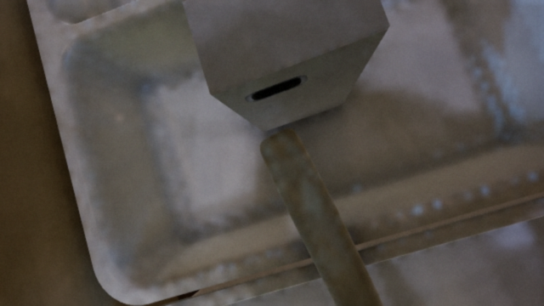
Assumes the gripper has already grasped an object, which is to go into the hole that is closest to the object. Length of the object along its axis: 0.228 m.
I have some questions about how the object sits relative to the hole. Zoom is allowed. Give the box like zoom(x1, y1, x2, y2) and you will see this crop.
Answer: zoom(100, 20, 380, 300)
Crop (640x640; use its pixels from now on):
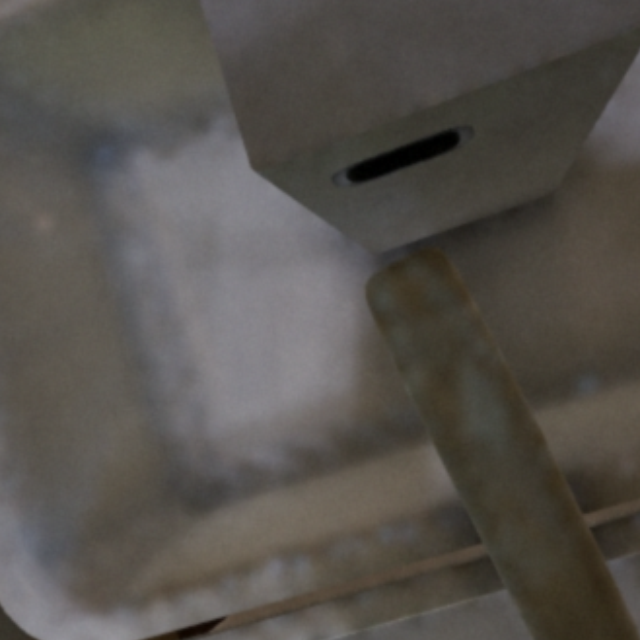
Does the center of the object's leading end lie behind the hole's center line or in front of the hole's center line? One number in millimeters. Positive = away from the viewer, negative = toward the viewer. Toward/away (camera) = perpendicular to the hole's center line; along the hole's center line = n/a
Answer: +7
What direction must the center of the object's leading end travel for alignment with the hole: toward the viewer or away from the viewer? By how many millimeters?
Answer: Toward, 7 mm
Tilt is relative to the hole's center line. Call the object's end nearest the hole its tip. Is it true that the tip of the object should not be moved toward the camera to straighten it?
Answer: No
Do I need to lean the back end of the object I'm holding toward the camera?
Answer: No.
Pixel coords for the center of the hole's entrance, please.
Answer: [402, 158]
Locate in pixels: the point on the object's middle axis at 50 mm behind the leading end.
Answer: [558, 583]
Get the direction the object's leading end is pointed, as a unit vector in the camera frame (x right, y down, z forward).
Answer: [-0.42, -0.88, 0.23]
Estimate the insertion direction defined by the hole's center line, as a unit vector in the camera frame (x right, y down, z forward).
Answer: [-0.30, -0.95, 0.08]
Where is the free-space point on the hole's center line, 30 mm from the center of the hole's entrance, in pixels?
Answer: [468, 359]
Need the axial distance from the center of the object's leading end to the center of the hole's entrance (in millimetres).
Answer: 13 mm
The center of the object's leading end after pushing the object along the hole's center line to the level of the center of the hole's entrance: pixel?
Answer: [374, 184]
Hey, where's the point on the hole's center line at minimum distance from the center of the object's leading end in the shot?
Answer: [430, 242]
